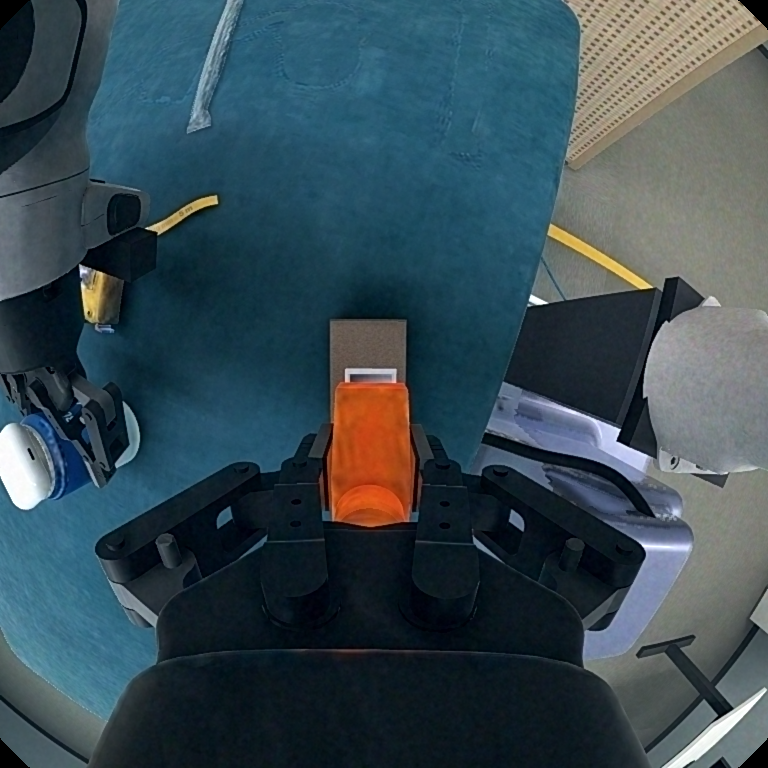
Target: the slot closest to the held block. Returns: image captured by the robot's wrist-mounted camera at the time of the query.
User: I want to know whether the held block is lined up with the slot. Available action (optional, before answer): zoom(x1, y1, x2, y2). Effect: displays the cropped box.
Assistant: zoom(210, 300, 480, 570)
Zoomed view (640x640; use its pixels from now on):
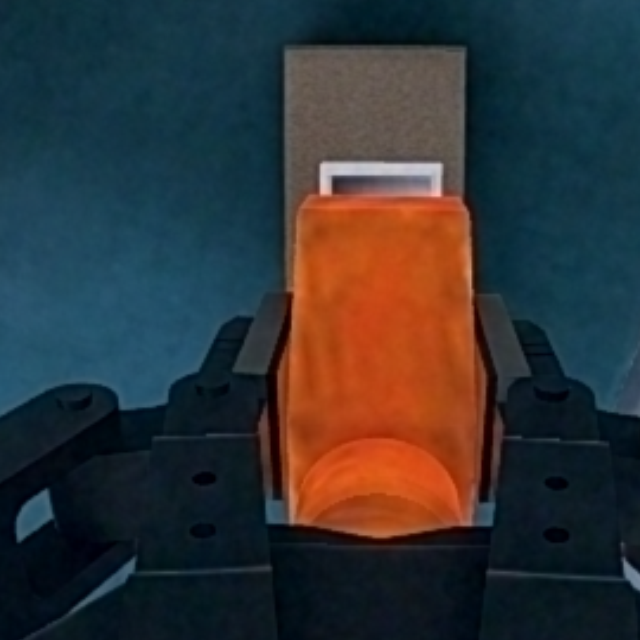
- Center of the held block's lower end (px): (382,347)
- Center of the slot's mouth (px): (380,284)
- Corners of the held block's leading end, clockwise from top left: (308,194), (459,196), (451,484), (311,483)
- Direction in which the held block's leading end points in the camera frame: [-0.03, -0.12, 0.99]
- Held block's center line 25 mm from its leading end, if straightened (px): (382,390)
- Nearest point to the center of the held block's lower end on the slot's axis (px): (379,367)
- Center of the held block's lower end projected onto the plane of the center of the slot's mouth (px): (382,270)
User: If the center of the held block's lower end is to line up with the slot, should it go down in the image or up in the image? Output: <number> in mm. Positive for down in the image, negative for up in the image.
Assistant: 4.2
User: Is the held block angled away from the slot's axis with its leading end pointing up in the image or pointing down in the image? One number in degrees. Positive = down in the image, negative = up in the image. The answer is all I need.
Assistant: 0
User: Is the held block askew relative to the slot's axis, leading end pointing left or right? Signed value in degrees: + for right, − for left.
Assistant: 0
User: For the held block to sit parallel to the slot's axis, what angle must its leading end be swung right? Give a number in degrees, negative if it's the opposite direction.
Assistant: 0
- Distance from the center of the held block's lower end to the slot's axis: 4.2 mm
